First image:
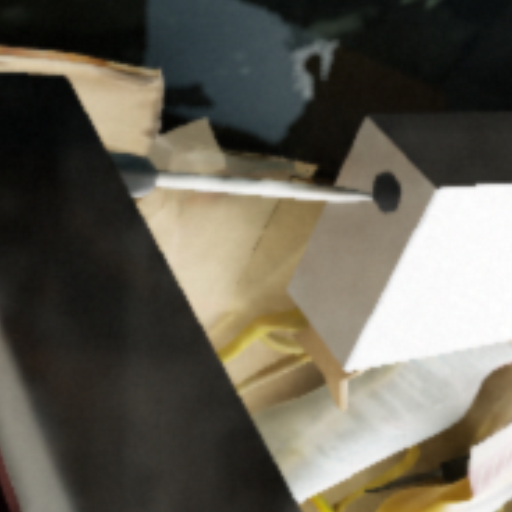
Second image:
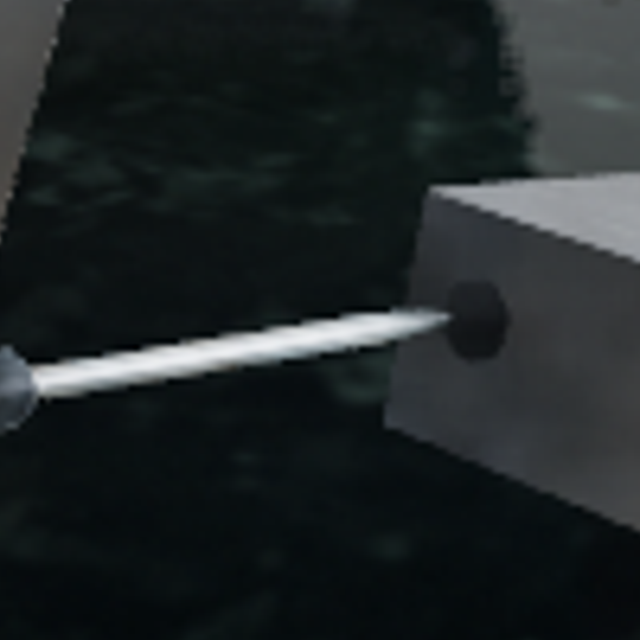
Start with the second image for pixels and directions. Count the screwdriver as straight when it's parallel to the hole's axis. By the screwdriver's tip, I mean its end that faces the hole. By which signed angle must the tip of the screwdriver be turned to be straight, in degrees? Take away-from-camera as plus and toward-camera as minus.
+7°
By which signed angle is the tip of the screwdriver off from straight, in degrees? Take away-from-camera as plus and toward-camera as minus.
-7°
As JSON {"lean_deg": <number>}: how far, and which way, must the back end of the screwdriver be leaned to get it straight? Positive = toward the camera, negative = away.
{"lean_deg": 7}
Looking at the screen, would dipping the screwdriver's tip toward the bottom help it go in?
Yes
